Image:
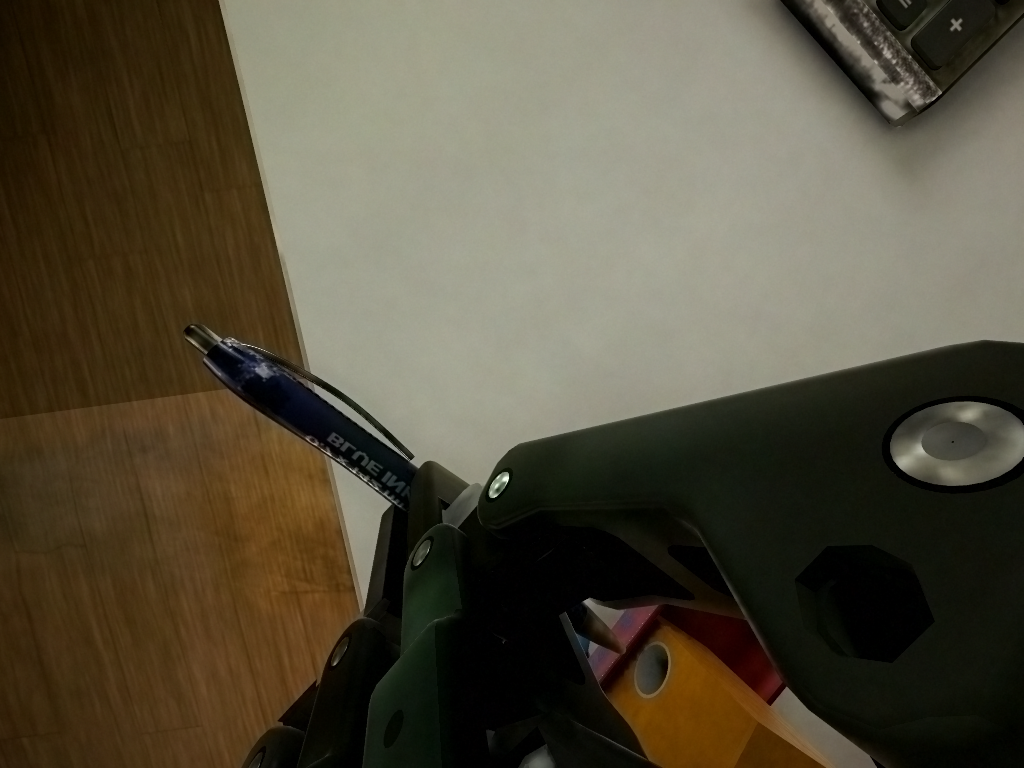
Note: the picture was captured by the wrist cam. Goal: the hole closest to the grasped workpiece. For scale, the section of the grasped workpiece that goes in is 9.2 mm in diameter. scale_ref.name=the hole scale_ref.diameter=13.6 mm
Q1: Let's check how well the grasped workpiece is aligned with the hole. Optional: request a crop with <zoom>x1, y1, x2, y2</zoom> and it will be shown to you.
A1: <zoom>540, 608, 700, 768</zoom>
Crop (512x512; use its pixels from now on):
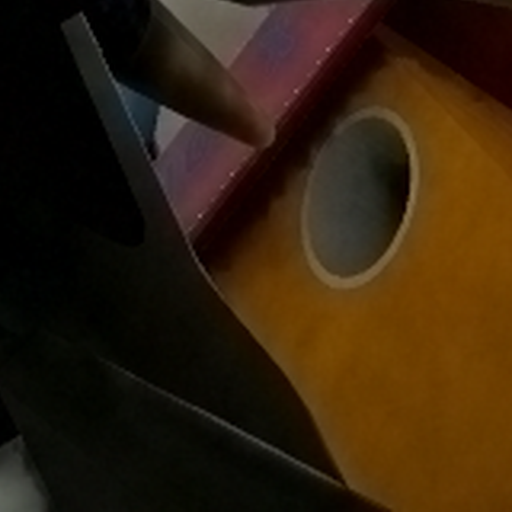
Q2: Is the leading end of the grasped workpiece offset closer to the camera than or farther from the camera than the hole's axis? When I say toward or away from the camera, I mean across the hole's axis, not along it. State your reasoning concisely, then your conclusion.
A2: Leading end at [266, 135], hole at [357, 194]
Gap along the axis ≈ 9.4 mm
Pushed straight in, it lands at [347, 190]
Its miss has a component of 11.4 px farther from the camera
Scale that way ≈ 7.29 px/mm
Offset = 11.4 / 7.29 = 1.6 mm
So: farther
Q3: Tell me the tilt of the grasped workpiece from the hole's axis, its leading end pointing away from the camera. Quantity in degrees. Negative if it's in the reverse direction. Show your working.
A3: Leading end at [266, 135]
10 mm back along its center line: [188, 77]
If it were straight, that would be at [178, 76]
The difference has a component of 8.0 px closer to the camera
At about 5.81 px/mm, that's 8.0 / 5.81 = 1.4 mm
Its rear end leans asin(1.4 / 10) = 8° that way, so its leading end points farther from the camera
So: +8
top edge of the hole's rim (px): [387, 120]
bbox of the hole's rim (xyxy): [307, 116, 410, 277]
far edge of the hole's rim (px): [318, 167]
